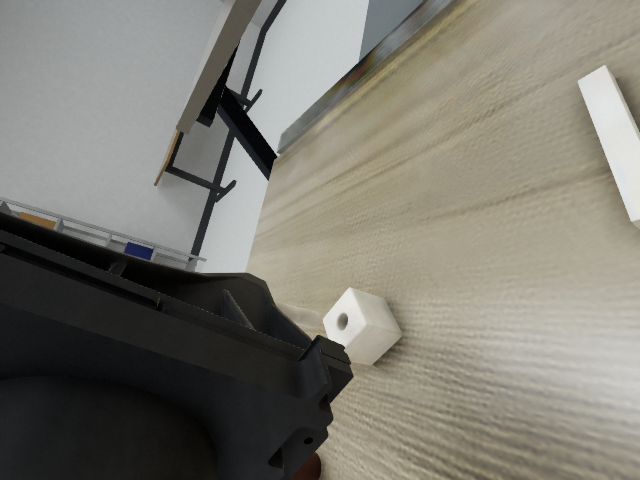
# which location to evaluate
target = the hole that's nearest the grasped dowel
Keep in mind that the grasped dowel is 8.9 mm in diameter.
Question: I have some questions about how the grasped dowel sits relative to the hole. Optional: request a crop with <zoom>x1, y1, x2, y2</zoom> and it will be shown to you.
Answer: <zoom>240, 260, 370, 390</zoom>
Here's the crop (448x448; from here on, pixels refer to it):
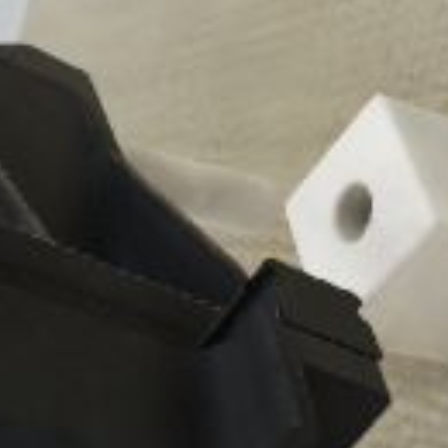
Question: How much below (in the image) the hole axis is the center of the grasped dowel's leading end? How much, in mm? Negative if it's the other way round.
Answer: +2.9
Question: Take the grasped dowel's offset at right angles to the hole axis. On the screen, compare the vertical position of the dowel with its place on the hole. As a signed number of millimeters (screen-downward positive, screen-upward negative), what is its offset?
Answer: +2.9 mm
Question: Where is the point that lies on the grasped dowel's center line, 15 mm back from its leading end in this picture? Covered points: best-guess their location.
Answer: (189, 190)
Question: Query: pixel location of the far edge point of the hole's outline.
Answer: (332, 207)
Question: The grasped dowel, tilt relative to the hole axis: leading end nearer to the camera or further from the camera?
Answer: further
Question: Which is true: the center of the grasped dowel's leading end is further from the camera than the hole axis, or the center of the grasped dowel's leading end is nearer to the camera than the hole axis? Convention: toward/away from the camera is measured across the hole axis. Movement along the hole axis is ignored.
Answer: further
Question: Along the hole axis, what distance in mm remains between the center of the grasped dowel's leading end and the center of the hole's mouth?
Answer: 15.5 mm
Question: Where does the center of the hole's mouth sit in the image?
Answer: (350, 211)
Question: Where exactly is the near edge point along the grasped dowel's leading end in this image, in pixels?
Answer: (279, 212)
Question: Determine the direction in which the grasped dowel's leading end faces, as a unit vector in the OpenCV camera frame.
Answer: [0.70, 0.32, 0.64]
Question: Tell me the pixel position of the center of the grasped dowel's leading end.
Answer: (260, 207)
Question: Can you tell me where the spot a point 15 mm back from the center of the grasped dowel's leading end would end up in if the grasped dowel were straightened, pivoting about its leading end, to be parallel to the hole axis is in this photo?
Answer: (180, 186)
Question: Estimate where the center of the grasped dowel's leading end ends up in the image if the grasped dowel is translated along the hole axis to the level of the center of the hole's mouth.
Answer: (337, 226)
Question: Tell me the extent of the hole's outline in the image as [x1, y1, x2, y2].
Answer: [331, 180, 370, 243]
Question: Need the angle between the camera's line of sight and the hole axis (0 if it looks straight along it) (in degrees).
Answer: 53
